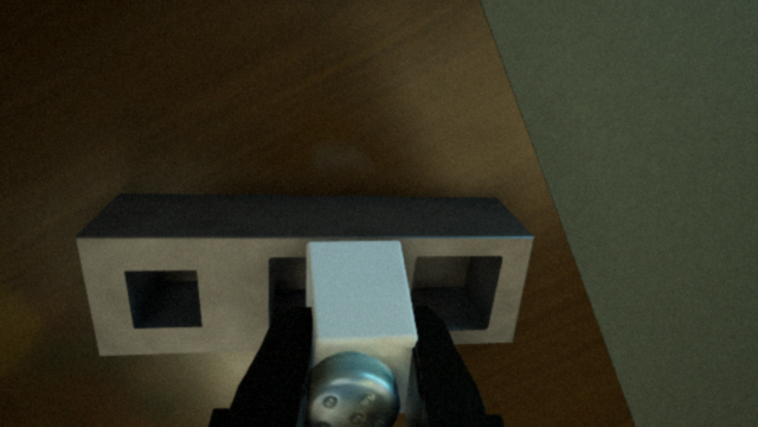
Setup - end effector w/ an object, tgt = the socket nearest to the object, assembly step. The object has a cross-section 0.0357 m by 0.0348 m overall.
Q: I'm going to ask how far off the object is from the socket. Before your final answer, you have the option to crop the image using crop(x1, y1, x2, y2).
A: crop(180, 87, 520, 427)
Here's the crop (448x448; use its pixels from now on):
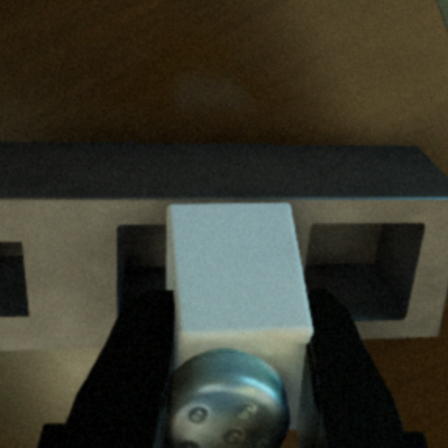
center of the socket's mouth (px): (177, 277)
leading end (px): (226, 255)
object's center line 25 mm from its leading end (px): (231, 305)
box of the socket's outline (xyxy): [113, 224, 241, 328]
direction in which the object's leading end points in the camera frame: [-0.10, -0.40, 0.91]
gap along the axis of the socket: 1.0 mm
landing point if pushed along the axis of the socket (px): (226, 253)
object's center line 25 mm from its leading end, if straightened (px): (233, 305)
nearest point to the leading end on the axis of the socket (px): (177, 279)
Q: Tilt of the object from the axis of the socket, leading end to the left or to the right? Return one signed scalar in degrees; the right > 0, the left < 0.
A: +1
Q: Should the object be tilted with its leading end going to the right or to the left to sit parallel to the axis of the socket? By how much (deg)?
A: left, 1 degree
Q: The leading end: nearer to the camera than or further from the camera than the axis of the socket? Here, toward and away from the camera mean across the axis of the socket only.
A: nearer
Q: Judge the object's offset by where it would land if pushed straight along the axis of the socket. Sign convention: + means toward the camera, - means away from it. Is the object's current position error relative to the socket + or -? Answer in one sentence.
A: The error is +.
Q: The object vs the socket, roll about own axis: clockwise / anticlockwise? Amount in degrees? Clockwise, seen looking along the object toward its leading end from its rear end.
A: anticlockwise, 1 degree
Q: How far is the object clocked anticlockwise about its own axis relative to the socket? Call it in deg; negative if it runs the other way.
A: +1
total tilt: 1 degree
